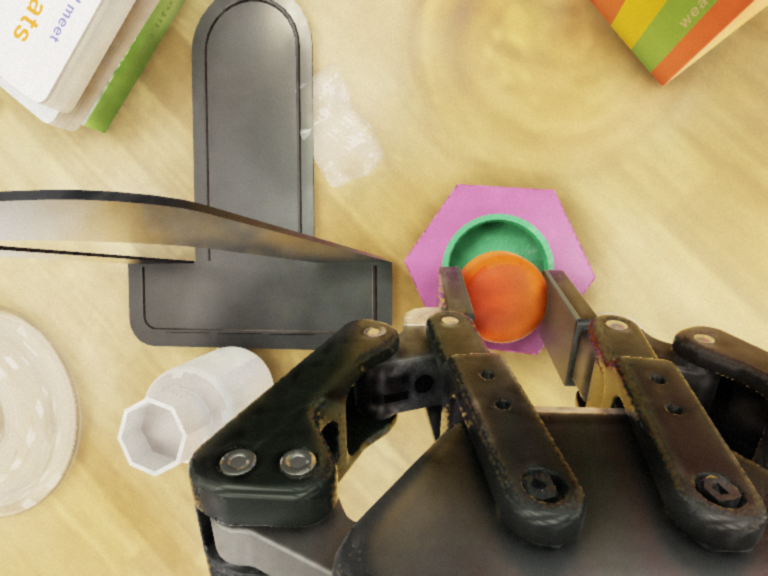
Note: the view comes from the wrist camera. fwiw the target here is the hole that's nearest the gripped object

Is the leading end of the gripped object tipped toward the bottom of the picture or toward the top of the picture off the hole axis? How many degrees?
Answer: Up, 10 degrees
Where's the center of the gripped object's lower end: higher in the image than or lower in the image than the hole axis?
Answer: Lower
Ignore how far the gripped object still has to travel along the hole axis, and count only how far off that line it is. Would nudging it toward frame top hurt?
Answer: No
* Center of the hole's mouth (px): (497, 268)
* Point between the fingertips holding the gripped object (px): (497, 295)
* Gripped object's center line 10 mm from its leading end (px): (503, 299)
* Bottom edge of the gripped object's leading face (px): (494, 334)
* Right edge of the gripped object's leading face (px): (539, 291)
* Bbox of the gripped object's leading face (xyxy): [453, 250, 539, 333]
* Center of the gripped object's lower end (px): (496, 292)
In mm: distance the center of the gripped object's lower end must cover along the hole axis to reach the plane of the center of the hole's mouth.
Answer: Unclear from nearly end-on: about 0 to 19 mm. A look from the side would help.
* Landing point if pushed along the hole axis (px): (495, 291)
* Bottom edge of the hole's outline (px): (496, 317)
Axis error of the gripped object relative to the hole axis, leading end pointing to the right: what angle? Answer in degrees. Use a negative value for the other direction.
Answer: -10
